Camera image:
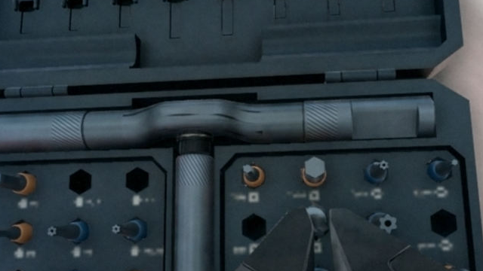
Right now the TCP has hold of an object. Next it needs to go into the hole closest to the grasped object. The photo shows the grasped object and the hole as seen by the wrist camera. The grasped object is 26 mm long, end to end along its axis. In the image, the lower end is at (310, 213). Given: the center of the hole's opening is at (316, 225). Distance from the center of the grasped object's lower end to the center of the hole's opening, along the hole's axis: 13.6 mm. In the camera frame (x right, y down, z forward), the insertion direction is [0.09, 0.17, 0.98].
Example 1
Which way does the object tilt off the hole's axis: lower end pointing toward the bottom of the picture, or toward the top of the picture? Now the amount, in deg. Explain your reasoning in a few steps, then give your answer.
Lower end at (310, 213)
20 mm back along its center line: (316, 228)
If it were straight, that would be at (310, 209)
The difference has a component of 19.2 px toward the bottom of the picture
At about 4.63 px/mm, that's 19.2 / 4.63 = 4.1 mm
Its upper end leans asin(4.1 / 20) = 12° that way, so its lower end points toward the top of the picture
Answer: Up, 12°
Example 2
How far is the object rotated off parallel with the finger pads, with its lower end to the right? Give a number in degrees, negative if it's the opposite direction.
-1
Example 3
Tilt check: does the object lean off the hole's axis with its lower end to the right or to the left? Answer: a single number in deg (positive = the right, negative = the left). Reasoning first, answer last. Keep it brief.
Lower end at (310, 213)
20 mm back along its center line: (316, 228)
If it were straight, that would be at (310, 209)
The difference has a component of 5.6 px to the right
At about 4.63 px/mm, that's 5.6 / 4.63 = 1.2 mm
Its upper end leans asin(1.2 / 20) = 3° that way, so its lower end points to the left
Answer: -3
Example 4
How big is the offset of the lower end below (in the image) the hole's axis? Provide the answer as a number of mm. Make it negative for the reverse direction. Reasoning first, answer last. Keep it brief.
Lower end at (310, 213), hole at (316, 225)
Gap along the axis ≈ 13.6 mm
Pushed straight in, it lands at (310, 216)
Its miss has a component of 9.5 px toward the top of the picture
Scale that way ≈ 3.49 px/mm
Offset = 9.5 / 3.49 = 2.7 mm
Answer: -2.7
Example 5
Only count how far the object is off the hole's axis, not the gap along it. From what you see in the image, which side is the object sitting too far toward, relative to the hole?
The left
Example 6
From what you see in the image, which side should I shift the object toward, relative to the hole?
The right
